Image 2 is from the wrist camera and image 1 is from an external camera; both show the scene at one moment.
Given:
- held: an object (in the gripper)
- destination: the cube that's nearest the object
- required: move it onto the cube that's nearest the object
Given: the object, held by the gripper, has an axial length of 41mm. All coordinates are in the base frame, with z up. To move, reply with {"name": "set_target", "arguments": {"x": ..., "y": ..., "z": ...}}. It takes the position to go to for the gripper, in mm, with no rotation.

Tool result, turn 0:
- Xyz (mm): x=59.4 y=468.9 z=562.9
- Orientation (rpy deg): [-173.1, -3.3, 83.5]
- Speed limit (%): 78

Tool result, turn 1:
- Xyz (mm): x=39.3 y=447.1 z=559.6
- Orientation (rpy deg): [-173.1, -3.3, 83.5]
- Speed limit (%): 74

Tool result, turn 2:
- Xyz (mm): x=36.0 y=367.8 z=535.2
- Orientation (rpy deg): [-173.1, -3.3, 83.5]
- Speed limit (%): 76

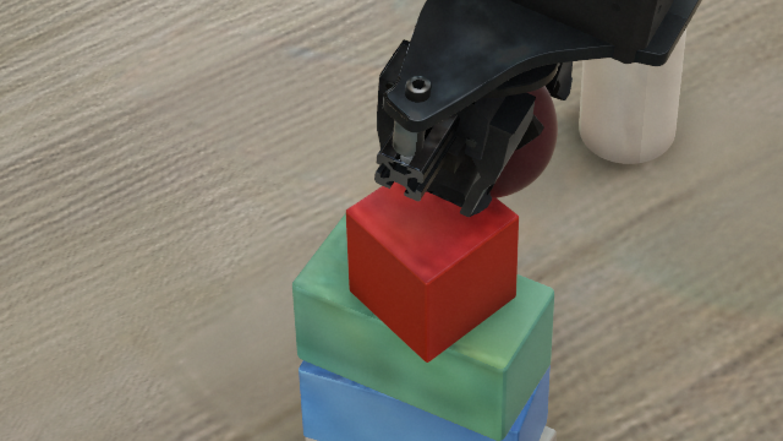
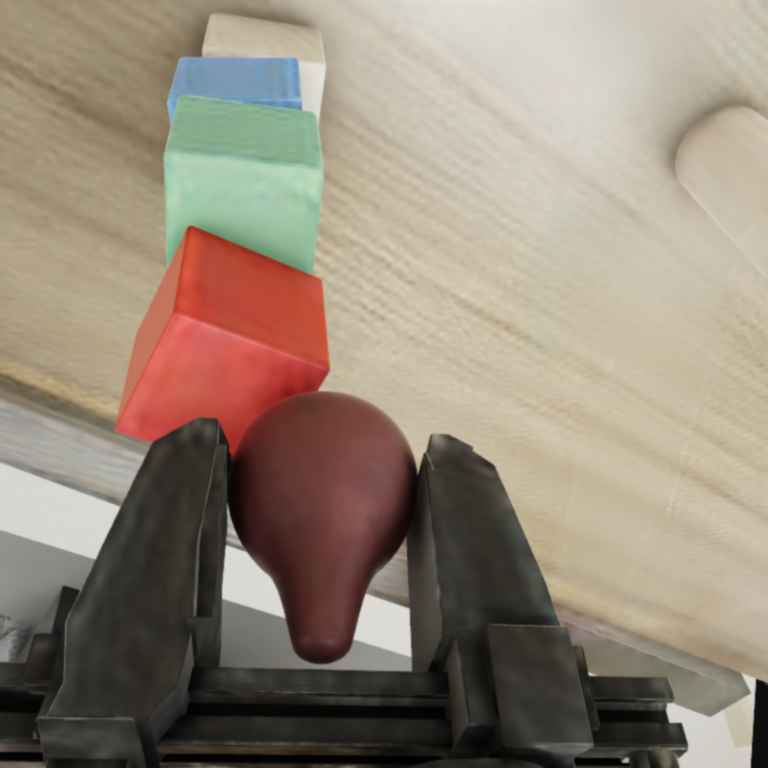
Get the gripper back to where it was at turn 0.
{"name": "set_target", "arguments": {"x": 59.4, "y": 468.9, "z": 562.9}}

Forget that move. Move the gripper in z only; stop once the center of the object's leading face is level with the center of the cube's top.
{"name": "set_target", "arguments": {"x": 36.0, "y": 367.8, "z": 529.1}}

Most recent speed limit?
76%
